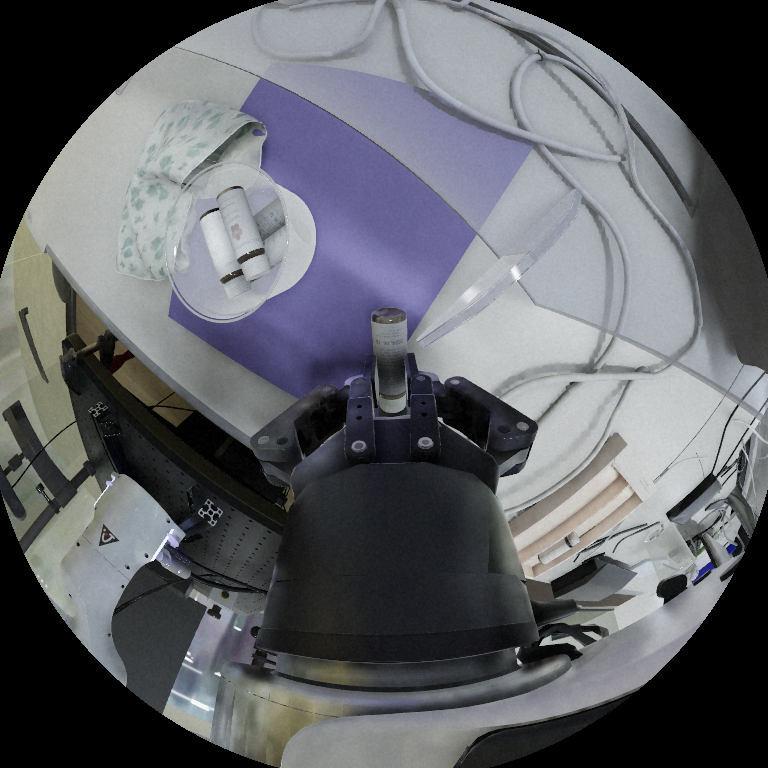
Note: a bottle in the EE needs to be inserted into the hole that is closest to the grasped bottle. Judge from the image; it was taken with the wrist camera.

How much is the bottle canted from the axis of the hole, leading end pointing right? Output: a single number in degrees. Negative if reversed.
0
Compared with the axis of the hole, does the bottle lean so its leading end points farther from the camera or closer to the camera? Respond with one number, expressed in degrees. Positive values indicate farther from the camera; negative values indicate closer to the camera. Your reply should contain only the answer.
8
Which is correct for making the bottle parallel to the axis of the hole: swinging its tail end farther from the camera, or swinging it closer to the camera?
Farther
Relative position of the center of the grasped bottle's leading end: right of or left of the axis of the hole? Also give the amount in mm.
Right, 0.5 mm
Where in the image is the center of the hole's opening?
(392, 411)
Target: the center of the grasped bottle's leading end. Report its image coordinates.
(392, 405)
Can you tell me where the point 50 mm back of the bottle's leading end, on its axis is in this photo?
(390, 349)
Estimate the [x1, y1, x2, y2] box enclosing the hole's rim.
[377, 403, 407, 419]
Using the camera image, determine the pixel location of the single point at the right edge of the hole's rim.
(407, 410)
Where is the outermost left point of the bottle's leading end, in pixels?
(379, 405)
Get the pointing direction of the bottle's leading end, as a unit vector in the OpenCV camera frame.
[0.05, 0.83, 0.56]
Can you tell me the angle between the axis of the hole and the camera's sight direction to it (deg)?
58°
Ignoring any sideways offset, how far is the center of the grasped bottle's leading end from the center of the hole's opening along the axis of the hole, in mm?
5.4 mm
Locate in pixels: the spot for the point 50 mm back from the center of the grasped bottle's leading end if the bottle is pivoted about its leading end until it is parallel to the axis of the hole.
(390, 345)
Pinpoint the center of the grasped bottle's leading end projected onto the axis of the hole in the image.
(392, 405)
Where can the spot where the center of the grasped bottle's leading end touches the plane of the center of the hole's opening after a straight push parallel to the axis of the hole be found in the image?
(393, 410)
